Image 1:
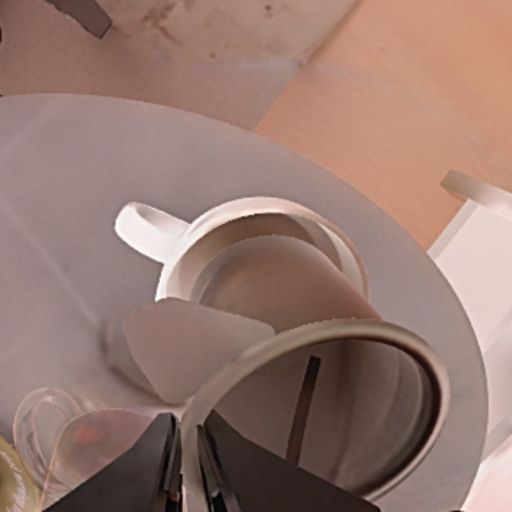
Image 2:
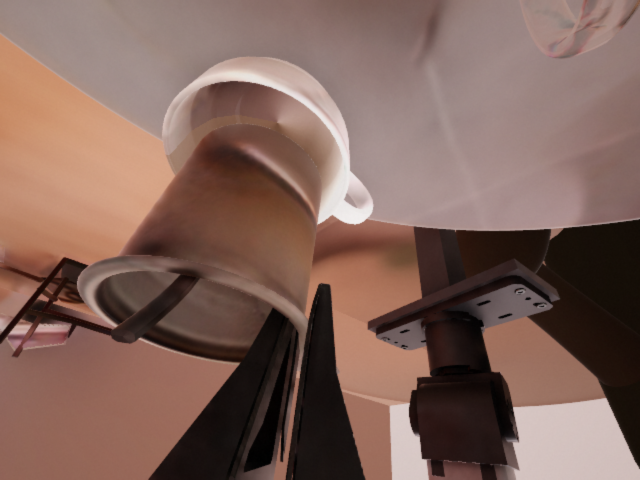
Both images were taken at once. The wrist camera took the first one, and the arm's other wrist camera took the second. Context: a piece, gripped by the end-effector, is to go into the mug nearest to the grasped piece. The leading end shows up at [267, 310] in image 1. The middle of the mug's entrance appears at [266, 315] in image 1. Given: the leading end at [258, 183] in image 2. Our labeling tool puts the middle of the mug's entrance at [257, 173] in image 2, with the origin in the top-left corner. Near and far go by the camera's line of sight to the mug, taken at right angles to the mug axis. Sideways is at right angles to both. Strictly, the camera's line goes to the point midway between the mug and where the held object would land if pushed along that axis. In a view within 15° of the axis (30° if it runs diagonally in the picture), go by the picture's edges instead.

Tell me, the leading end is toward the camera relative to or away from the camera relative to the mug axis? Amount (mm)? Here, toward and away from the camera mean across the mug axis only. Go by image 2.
away, 3.6 mm

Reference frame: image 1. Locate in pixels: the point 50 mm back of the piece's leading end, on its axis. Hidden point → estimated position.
[294, 378]

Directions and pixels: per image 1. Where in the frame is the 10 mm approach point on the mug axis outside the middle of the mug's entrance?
[271, 326]

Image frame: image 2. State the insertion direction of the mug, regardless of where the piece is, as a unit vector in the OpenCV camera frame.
[0.11, -0.77, 0.63]

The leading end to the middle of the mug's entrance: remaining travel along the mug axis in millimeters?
3.6 mm

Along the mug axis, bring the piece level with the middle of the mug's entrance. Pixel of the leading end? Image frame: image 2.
[260, 179]

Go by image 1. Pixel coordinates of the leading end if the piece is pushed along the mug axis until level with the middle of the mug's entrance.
[265, 307]

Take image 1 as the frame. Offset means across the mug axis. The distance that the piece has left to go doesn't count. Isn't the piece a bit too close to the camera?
Yes

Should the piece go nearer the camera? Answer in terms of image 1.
No
